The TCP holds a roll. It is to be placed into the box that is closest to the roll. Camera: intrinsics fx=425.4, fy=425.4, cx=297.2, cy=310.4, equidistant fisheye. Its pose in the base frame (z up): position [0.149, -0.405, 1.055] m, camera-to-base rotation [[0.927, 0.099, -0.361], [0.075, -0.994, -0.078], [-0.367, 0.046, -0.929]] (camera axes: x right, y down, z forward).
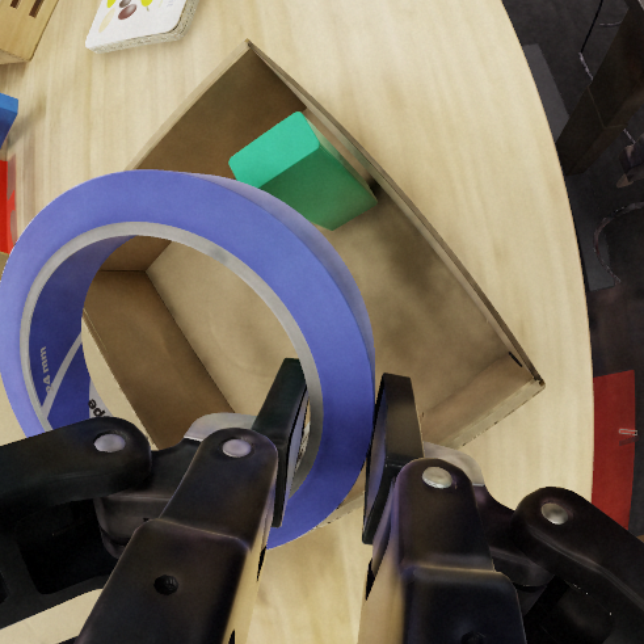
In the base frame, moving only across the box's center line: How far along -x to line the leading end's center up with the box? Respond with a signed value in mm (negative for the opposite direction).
9.7
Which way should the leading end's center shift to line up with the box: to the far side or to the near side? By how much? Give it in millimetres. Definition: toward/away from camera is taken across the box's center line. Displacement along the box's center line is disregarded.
Far side, 6.4 mm
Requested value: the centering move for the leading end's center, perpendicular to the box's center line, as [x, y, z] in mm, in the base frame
[-9.7, 11.8, 0.0]
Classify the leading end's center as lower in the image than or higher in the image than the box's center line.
Lower
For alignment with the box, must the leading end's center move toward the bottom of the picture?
No
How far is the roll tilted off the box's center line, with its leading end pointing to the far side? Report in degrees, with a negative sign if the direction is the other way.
9.8
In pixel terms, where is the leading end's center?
[189, 360]
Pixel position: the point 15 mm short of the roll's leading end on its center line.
[166, 382]
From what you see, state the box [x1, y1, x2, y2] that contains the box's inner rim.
[58, 44, 538, 556]
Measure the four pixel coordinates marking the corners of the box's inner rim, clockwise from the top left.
[251, 44], [538, 375], [233, 556], [58, 269]
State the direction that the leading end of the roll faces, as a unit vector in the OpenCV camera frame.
[0.16, -0.27, 0.95]
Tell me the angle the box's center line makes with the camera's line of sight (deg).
30.2°
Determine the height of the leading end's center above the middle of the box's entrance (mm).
40.8 mm
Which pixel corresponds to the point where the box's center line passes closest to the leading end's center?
[164, 315]
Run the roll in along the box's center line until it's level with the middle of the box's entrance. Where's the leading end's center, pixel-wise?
[255, 344]
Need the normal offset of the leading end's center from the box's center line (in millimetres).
15.3 mm
